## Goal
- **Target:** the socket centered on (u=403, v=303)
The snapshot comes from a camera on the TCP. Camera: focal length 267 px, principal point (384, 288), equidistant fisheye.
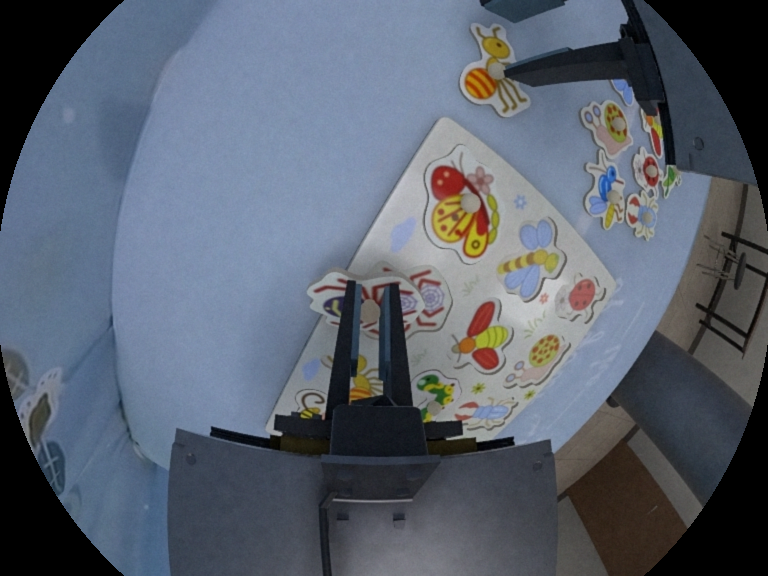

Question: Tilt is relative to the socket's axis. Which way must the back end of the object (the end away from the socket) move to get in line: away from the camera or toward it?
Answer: Toward it

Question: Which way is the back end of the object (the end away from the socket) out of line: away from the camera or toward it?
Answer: Away from the camera

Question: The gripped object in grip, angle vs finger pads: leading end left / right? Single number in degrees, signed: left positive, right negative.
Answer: 0

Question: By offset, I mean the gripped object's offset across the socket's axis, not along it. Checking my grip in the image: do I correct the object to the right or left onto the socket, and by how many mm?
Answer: Right, 22 mm

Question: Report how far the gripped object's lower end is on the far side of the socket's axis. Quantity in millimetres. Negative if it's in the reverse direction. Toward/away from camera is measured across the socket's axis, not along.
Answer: -15

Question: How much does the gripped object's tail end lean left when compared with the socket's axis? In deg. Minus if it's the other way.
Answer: 9

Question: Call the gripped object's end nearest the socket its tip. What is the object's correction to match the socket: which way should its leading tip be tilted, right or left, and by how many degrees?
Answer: Left, 9 degrees

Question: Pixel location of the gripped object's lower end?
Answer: (365, 301)

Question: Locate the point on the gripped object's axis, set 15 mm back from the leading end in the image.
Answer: (364, 323)

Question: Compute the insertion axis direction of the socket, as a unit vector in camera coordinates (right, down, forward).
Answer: [-0.08, -0.36, 0.93]

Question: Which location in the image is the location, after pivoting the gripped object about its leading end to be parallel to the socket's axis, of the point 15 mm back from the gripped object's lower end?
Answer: (366, 312)

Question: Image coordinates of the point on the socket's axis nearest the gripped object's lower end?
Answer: (407, 316)

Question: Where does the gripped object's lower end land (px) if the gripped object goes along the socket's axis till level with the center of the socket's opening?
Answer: (365, 289)

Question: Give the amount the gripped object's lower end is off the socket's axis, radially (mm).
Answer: 27 mm
